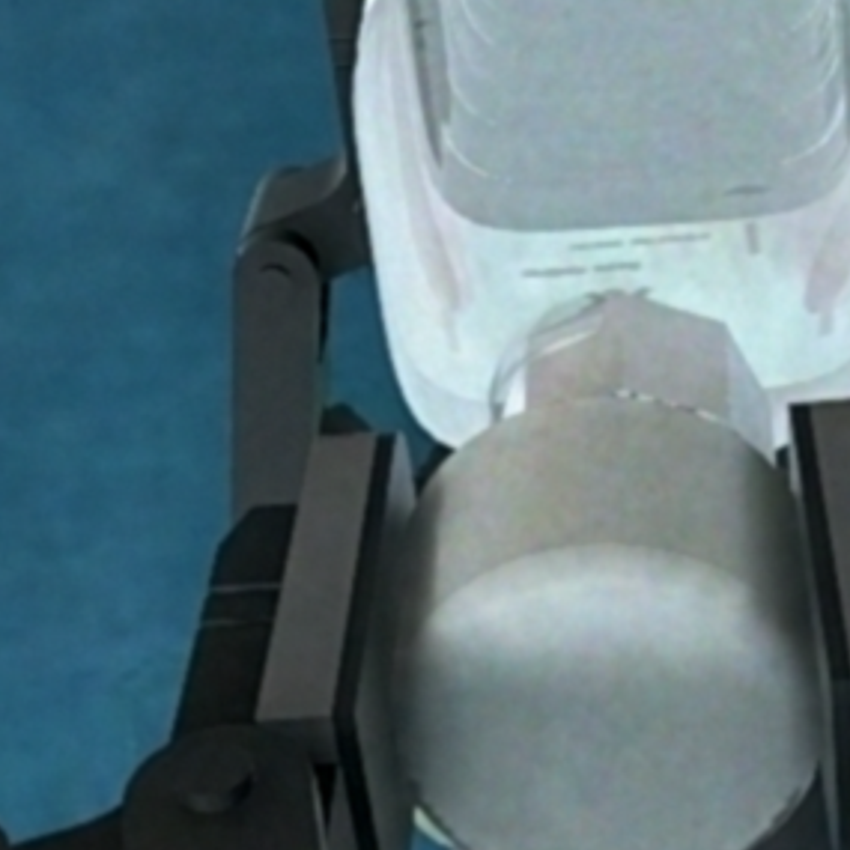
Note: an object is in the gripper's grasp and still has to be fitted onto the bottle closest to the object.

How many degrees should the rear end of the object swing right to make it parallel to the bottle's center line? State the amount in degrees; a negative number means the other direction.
-1
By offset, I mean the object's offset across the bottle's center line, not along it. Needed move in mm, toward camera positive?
-14.4 mm
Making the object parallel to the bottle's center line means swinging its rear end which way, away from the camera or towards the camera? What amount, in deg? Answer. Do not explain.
0°
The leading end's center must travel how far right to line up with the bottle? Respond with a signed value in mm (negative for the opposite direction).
2.2
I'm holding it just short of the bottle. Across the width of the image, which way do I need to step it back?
To the right.
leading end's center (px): (607, 568)
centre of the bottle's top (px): (634, 513)
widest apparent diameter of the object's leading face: 410 px
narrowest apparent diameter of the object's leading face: 333 px
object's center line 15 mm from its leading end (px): (607, 688)
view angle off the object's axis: 36°
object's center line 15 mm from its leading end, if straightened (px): (604, 688)
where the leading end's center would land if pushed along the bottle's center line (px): (613, 379)
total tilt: 1°
